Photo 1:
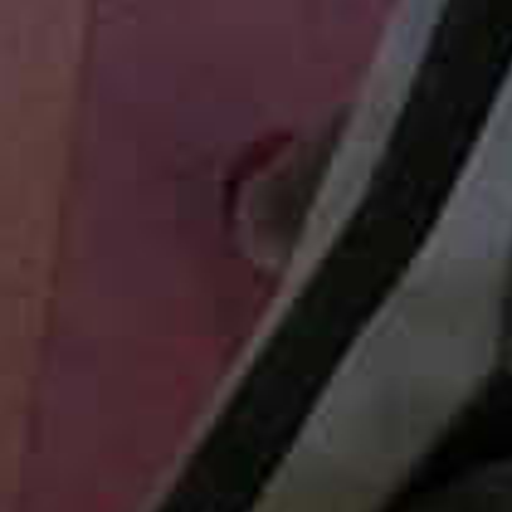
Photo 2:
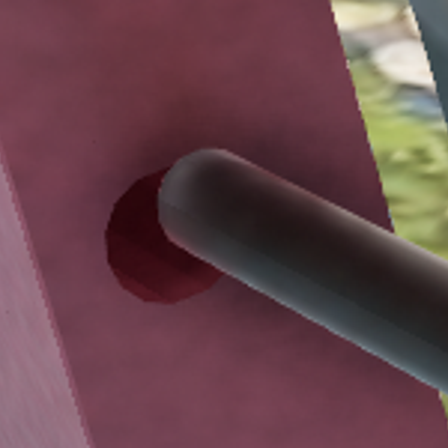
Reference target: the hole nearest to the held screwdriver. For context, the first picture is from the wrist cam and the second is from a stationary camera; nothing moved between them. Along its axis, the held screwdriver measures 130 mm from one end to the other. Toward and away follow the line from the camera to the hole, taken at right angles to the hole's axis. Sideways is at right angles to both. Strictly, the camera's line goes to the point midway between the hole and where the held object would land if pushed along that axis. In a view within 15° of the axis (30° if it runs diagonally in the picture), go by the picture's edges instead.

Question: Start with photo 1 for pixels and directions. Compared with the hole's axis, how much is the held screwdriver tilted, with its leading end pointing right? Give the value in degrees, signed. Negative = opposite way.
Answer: 1
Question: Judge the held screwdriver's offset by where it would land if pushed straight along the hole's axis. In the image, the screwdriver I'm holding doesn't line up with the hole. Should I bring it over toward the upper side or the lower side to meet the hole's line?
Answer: upper
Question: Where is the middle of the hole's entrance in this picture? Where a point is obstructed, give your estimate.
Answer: (293, 199)
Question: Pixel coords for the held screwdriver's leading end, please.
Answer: (277, 228)
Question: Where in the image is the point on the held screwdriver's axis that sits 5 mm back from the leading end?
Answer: (307, 203)
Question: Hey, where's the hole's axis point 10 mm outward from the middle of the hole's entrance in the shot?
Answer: (356, 151)
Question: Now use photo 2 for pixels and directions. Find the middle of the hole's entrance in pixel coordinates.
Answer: (173, 234)
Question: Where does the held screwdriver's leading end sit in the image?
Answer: (195, 194)
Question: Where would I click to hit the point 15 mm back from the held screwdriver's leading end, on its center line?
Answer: (305, 256)
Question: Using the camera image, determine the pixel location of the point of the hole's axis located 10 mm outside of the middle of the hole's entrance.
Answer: (241, 274)
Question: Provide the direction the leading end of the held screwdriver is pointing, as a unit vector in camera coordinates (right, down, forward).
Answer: [-0.33, -0.22, 0.92]
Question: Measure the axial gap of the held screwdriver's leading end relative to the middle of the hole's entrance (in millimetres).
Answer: 2
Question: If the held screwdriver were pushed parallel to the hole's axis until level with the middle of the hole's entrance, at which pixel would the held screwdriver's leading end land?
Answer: (183, 187)
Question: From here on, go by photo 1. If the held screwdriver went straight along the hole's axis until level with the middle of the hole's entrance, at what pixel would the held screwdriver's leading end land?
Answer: (265, 237)
